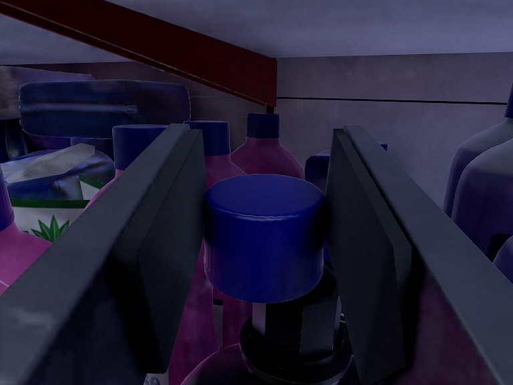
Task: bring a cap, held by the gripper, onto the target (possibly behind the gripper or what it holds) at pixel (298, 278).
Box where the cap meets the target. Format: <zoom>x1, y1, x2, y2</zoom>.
<zoom>100, 125, 360, 385</zoom>
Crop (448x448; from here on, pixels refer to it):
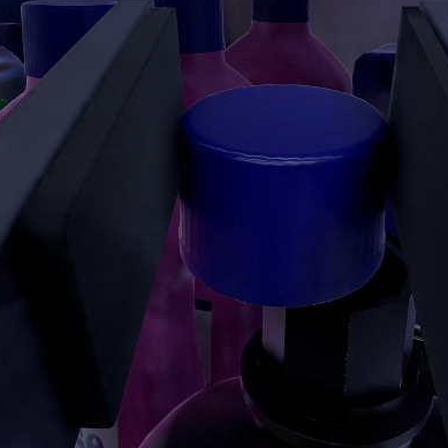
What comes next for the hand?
Tilt the cap's upper end 5.5° further from the camera, pivoting on its leading end. Shift the cap 9.0 mm to the right and 3.8 mm further from the camera. Then guide it straight on.
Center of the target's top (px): (342, 264)
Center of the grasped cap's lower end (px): (281, 239)
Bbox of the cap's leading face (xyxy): [179, 190, 383, 308]
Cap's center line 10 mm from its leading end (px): (282, 176)
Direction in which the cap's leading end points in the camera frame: [-0.01, 0.93, 0.37]
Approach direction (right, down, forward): [-0.02, 0.96, 0.28]
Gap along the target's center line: 5.5 mm
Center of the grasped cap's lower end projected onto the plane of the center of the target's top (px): (280, 273)
